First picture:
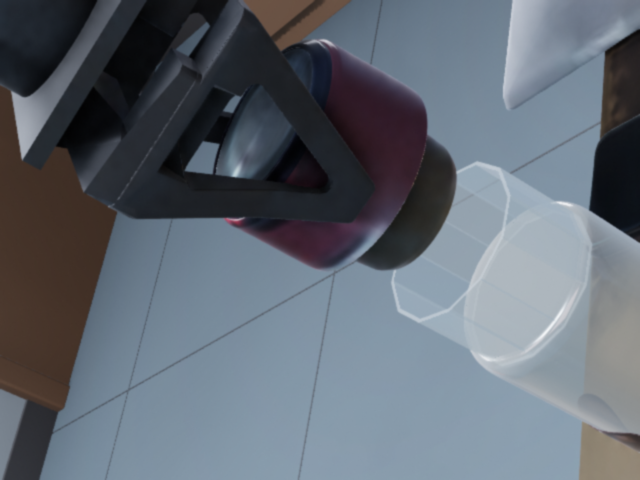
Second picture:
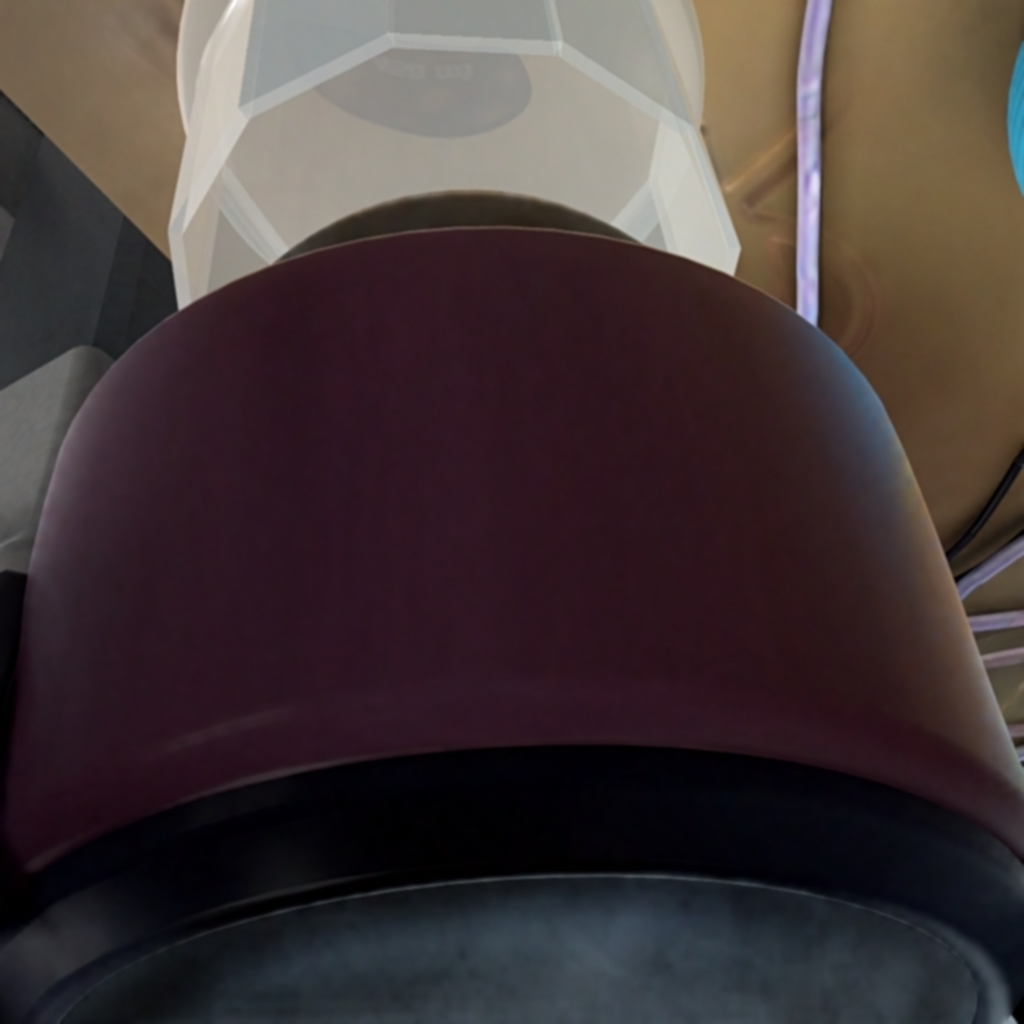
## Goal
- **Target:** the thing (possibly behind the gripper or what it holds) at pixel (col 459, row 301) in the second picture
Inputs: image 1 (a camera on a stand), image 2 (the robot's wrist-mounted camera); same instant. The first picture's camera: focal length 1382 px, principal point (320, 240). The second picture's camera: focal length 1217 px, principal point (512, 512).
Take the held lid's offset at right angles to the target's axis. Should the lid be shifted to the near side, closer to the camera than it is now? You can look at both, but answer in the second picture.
No
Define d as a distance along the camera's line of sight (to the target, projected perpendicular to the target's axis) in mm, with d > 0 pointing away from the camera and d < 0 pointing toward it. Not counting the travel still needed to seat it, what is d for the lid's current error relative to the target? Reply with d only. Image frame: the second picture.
-3.1
